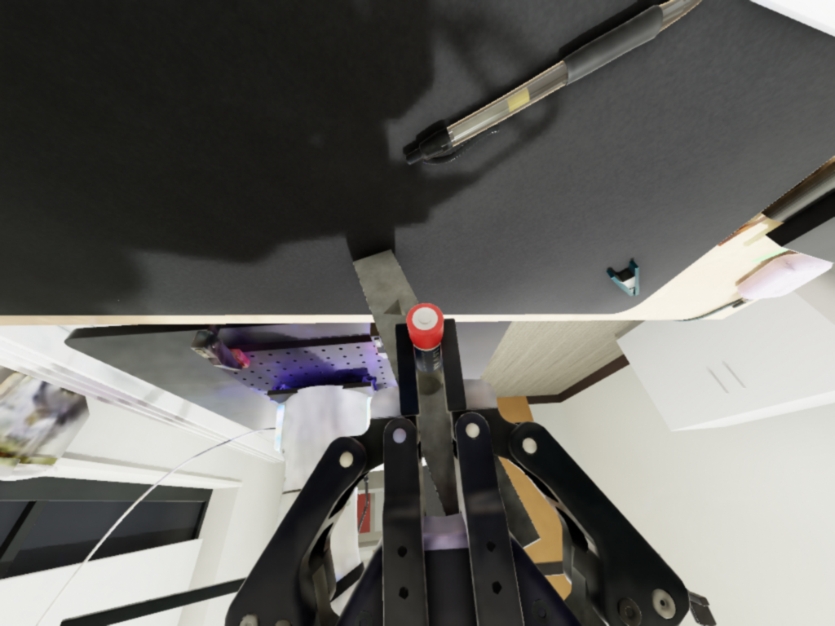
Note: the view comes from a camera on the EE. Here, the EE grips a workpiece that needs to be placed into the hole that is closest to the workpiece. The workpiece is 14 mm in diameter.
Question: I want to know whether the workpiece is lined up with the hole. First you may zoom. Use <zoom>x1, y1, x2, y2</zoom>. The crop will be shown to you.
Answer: <zoom>350, 280, 500, 430</zoom>
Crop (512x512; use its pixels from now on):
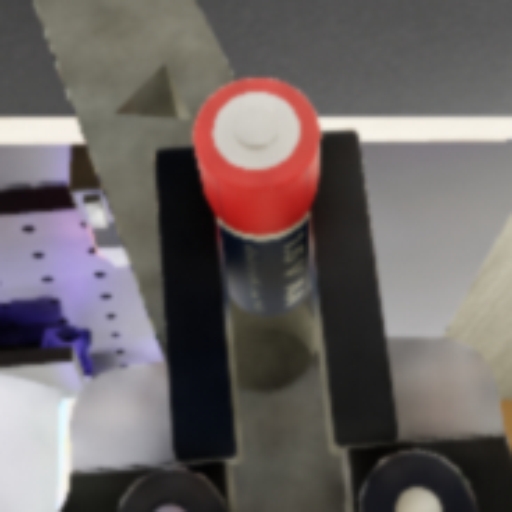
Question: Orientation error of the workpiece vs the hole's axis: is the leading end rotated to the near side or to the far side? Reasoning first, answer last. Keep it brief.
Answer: Leading end at [268, 274]
50 mm back along its center line: [256, 127]
If it were straight, that would be at [248, 87]
The difference has a component of 39.4 px to the near side
At about 7.32 px/mm, that's 39.4 / 7.32 = 5.4 mm
Its tail end leans asin(5.4 / 50) = 6° that way, so its leading end points to the far side
Final answer: far side
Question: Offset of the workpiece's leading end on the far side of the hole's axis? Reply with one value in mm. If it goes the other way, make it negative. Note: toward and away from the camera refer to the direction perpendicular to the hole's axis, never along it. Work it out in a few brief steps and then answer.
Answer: Leading end at [268, 274], hole at [262, 336]
Gap along the axis ≈ 12.6 mm
Pushed straight in, it lands at [271, 306]
Its miss has a component of 29.5 px to the far side
Scale that way ≈ 5.66 px/mm
Offset = 29.5 / 5.66 = 5.2 mm
Final answer: 5.2
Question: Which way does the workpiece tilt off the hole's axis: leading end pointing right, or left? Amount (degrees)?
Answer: 0°
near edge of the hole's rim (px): [268, 391]
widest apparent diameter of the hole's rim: 110 px
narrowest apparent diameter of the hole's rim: 105 px
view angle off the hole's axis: 21°
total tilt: 6°
